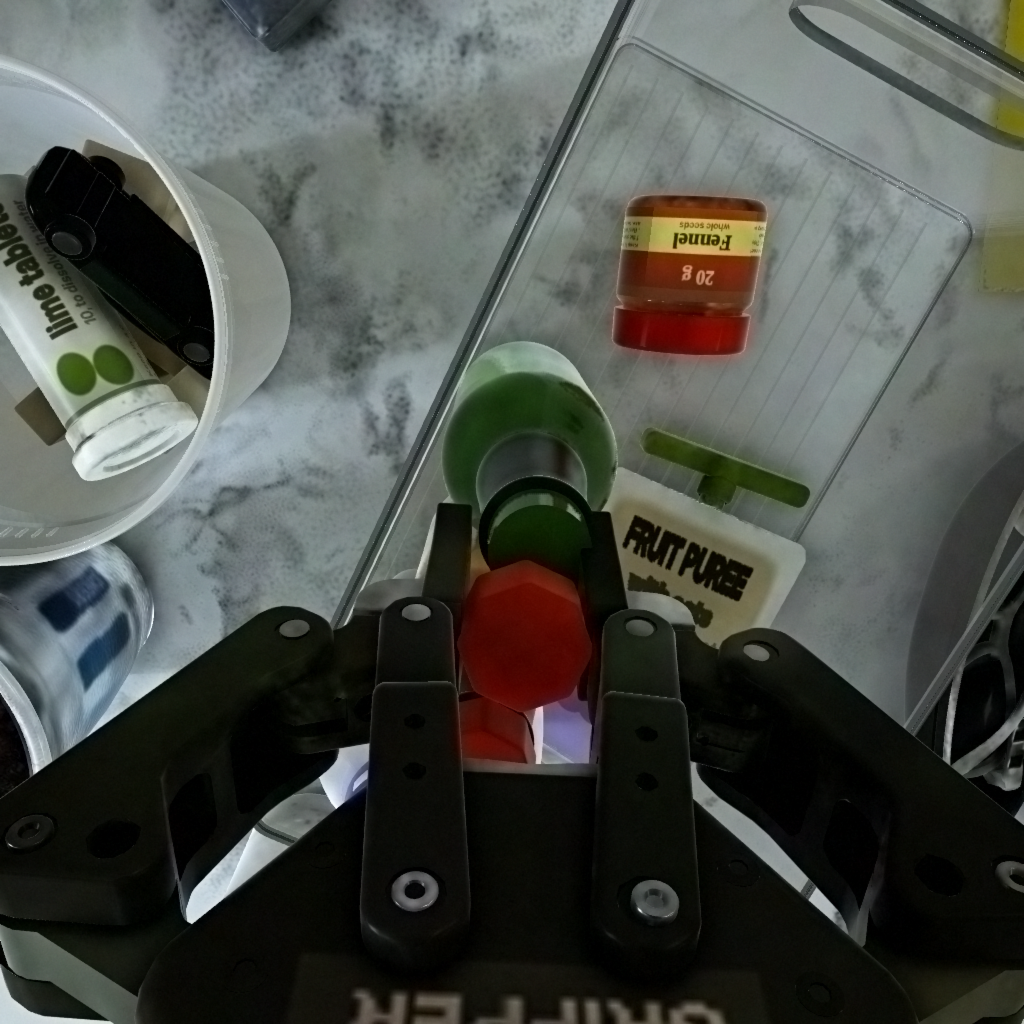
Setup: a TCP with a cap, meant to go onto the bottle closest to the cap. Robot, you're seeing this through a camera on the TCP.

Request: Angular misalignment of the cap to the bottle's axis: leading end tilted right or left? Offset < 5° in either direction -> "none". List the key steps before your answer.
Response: Leading end at (522, 623)
10 mm back along its center line: (524, 640)
If it were straight, that would be at (523, 644)
The difference has a component of 1.0 px right
At about 5.64 px/mm, that's 1.0 / 5.64 = 0.2 mm
Its rear end leans asin(0.2 / 10) = 1° that way, so its leading end points left
So: none

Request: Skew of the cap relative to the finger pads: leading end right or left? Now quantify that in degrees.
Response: 0°

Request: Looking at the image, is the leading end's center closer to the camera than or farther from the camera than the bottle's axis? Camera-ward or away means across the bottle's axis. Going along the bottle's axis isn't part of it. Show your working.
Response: Leading end at (522, 623), bottle at (540, 555)
Gap along the axis ≈ 5.3 mm
Pushed straight on, it lands at (522, 613)
Its miss has a component of 56.5 px farther from the camera
Scale that way ≈ 4.95 px/mm
Offset = 56.5 / 4.95 = 11.4 mm
So: Farther

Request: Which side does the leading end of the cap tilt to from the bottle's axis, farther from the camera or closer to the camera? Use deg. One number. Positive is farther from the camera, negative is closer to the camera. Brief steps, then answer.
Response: If it were straight, the cap would be seen about 22° from end-on
It's seen about 17° from end-on
Its rear end leans 22 - 17 = 5° closer to the camera, so its leading end points farther from the camera
So: 5
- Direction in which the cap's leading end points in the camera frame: [-0.02, -0.18, 0.98]
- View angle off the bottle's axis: 18°
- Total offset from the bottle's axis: 12.2 mm
